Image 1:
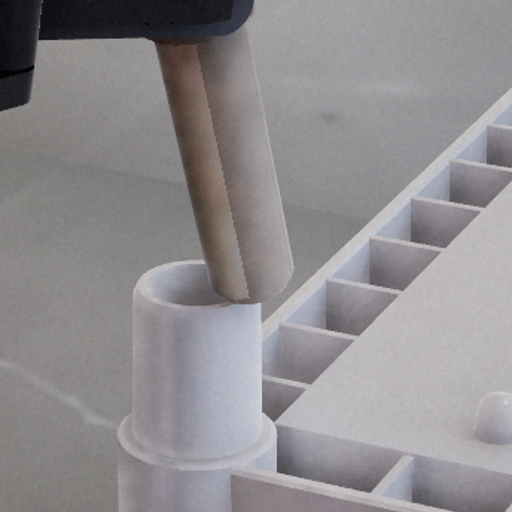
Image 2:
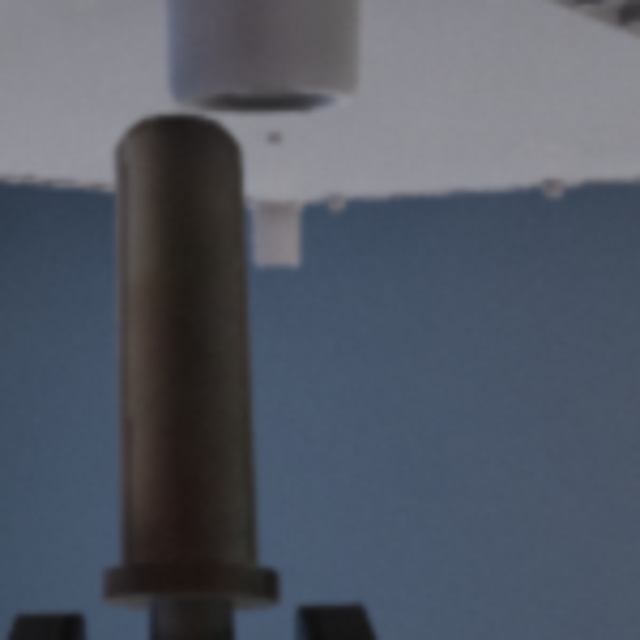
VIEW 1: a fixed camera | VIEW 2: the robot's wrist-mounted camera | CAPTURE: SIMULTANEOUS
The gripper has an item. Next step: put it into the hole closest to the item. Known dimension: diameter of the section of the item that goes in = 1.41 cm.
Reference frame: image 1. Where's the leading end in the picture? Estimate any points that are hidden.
(252, 287)
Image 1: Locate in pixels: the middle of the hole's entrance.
(196, 284)
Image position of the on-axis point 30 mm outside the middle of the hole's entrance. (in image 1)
(196, 108)
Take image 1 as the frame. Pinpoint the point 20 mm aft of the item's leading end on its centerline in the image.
(229, 179)
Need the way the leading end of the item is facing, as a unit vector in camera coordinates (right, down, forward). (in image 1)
[0.19, 0.84, 0.52]
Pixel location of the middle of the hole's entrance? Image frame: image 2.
(264, 102)
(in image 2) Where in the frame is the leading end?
(177, 129)
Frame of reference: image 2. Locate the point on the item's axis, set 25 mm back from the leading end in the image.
(176, 356)
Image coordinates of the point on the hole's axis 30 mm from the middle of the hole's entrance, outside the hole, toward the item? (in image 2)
(268, 387)
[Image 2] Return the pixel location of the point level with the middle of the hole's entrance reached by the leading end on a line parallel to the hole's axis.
(177, 109)
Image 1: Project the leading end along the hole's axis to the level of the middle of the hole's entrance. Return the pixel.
(252, 300)
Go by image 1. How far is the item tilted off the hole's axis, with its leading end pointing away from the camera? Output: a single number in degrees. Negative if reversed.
7.4
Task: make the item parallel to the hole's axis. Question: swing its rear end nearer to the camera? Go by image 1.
no
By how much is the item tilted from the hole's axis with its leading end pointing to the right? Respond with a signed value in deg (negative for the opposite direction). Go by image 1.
10.4
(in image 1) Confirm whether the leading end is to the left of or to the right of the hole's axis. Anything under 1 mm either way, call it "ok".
right
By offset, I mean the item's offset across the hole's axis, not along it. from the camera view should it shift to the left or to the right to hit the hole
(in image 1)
to the left
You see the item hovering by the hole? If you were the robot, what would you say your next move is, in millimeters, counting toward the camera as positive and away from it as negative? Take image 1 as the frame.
-5.7 mm
